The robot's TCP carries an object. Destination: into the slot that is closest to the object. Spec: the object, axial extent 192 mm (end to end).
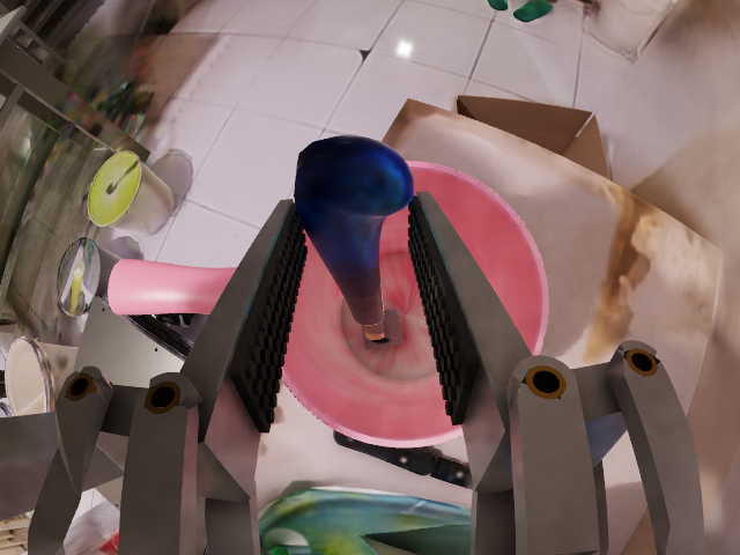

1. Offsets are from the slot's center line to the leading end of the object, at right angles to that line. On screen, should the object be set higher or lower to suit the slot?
lower

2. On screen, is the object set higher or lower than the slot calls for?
higher

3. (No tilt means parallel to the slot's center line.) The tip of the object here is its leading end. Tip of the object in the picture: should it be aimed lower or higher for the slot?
higher

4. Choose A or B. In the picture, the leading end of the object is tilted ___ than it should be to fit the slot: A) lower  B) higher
A

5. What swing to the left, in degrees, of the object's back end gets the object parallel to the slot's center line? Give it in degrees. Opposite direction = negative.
1

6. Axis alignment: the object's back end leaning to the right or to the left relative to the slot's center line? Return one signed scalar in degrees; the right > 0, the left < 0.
1
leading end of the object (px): (375, 338)
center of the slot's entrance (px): (380, 340)
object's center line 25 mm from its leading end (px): (373, 329)
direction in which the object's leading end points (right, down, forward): [0.08, 0.42, 0.90]
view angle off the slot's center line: 4 deg

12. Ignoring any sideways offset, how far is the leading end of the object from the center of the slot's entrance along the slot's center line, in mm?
Hard to tell from nearly end-on: roughly 2 to 31 mm. A side view would settle it.
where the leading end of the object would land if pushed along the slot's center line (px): (377, 338)
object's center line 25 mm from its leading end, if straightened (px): (372, 338)
